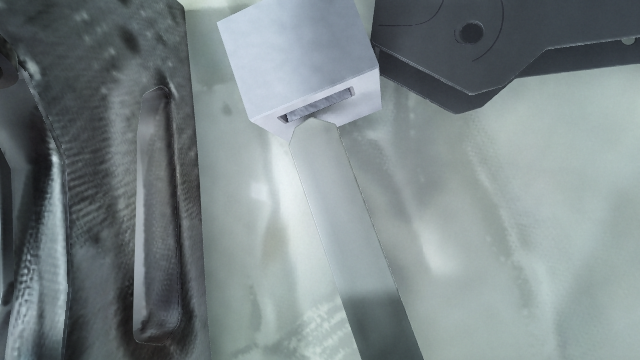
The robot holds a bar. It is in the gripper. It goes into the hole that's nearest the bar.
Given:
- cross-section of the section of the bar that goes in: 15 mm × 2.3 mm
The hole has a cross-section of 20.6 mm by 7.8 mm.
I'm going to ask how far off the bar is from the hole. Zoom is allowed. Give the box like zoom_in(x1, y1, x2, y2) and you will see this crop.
zoom_in(200, 50, 460, 310)
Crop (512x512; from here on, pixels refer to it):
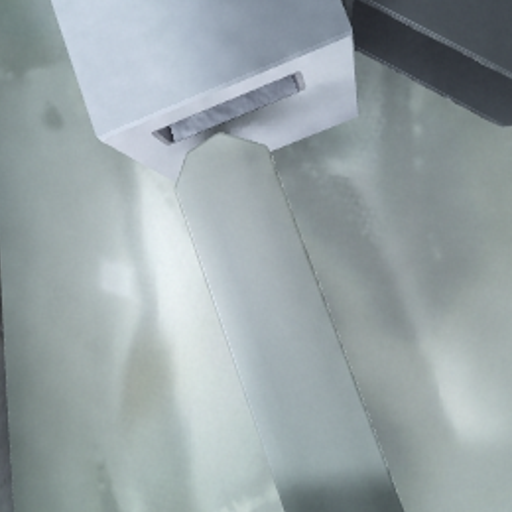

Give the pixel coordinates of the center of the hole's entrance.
[229, 110]

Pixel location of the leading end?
[208, 138]

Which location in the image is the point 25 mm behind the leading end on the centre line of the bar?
[265, 299]

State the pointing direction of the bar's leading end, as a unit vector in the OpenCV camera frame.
[-0.32, -0.93, 0.15]

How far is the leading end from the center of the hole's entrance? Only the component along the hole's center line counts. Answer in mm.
2 mm

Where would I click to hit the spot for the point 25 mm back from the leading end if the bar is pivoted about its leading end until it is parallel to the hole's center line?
[265, 299]

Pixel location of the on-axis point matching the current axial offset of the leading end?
[233, 121]

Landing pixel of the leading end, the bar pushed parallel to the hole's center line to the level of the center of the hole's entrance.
[204, 128]

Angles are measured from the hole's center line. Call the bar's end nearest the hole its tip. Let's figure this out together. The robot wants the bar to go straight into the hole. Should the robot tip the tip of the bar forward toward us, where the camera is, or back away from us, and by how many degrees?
Forward toward us, 2 degrees.

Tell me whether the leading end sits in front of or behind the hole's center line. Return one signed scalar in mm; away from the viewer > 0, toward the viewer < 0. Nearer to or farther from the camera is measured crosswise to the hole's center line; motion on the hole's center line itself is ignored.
4

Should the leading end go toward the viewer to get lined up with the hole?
Yes

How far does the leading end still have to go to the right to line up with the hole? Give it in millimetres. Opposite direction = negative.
4
